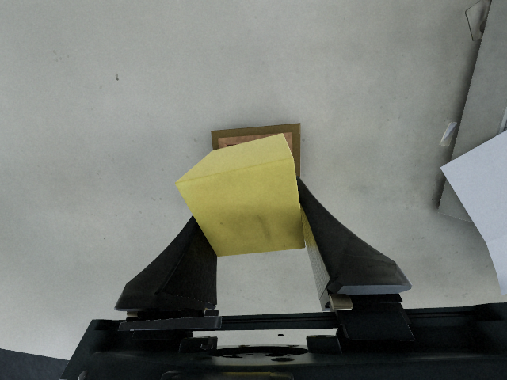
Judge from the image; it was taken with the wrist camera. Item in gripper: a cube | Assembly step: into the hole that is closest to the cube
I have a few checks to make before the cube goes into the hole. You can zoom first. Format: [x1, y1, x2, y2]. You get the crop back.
[170, 100, 310, 240]
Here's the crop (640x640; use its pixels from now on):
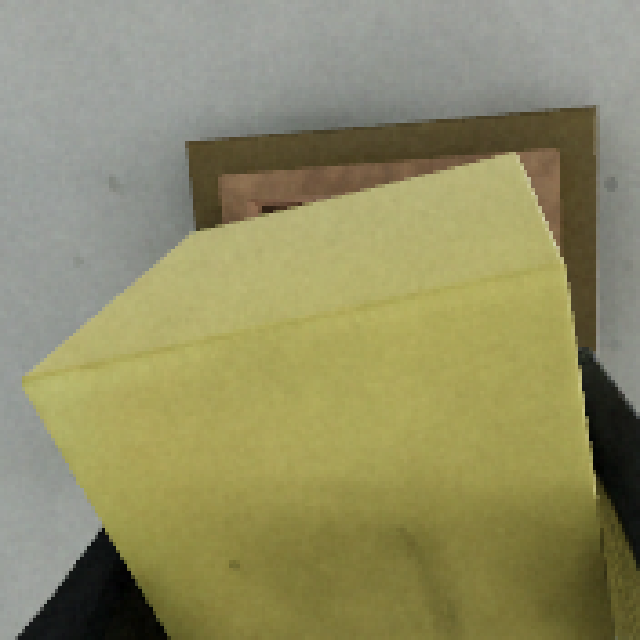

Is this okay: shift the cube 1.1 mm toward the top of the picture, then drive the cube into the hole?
No. Tilt the cube's tail end 20 deg toward the top of the picture, pivoting on its leading end. Turn it 9 deg clockwise, as seen from its tail end. Then make that move, and slide it straight in.

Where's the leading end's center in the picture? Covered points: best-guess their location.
[387, 344]

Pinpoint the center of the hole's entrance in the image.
[394, 332]

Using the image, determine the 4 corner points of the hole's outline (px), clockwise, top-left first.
[246, 200], [531, 178], [537, 458], [272, 468]

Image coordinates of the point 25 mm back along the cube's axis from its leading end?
[375, 408]

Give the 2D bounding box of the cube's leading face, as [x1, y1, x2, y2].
[189, 150, 562, 487]

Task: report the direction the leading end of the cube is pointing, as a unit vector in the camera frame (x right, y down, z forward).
[0.09, -0.51, 0.86]

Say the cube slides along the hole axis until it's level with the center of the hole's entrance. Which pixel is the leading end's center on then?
[394, 337]

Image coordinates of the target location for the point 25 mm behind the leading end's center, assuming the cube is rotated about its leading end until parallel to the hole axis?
[374, 359]
